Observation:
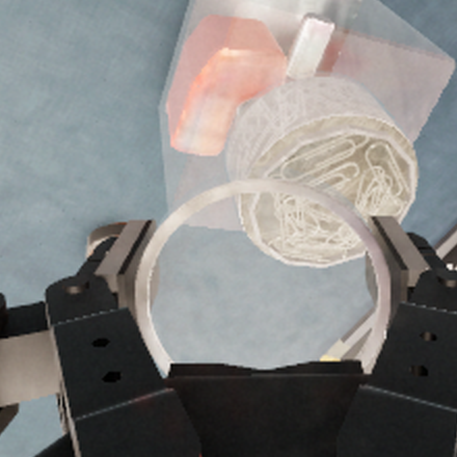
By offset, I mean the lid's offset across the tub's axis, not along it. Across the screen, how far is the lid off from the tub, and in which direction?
26.9 mm to the left
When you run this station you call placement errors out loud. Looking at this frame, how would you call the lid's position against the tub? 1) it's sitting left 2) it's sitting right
1
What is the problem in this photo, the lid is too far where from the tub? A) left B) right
A
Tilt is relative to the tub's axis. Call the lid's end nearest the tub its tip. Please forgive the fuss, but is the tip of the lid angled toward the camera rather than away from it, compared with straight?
No
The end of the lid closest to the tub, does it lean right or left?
It leans right.
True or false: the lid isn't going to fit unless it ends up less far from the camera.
False
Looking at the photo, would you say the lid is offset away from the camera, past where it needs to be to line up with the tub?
No
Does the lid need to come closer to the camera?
No.
